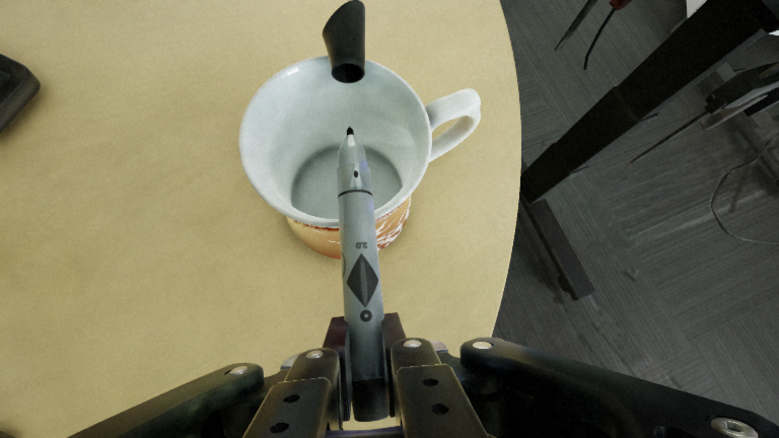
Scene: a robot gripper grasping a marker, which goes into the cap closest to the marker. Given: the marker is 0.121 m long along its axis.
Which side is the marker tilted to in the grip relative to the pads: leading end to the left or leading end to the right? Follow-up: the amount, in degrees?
left, 1 degree
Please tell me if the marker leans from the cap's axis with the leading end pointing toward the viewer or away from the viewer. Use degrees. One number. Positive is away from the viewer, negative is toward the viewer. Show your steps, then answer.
If it were straight, the marker would be seen about 60° from end-on
It's seen about 55° from end-on
Its rear end leans 60 - 55 = 5° toward the viewer, so its leading end points away from the viewer
Final answer: 5
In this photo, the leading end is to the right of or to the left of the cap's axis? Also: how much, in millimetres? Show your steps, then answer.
Leading end at (349, 125), cap at (348, 73)
Gap along the axis ≈ 26.5 mm
Pushed straight in, it lands at (348, 76)
Its miss has a component of 0.3 px to the right
Scale that way ≈ 2.09 px/mm
Offset = 0.3 / 2.09 = 0.1 mm
Final answer: right, 0.1 mm
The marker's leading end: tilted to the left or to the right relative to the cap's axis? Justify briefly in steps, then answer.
Leading end at (349, 125)
50 mm back along its center line: (357, 226)
If it were straight, that would be at (351, 229)
The difference has a component of 5.7 px to the right
At about 2.37 px/mm, that's 5.7 / 2.37 = 2.4 mm
Its rear end leans asin(2.4 / 50) = 3° that way, so its leading end points to the left
Final answer: left
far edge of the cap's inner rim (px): (348, 82)
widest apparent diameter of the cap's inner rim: 29 px
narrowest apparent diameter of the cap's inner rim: 19 px
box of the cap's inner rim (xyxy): [333, 63, 362, 82]
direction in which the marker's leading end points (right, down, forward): [-0.10, -0.94, 0.34]
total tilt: 6 degrees
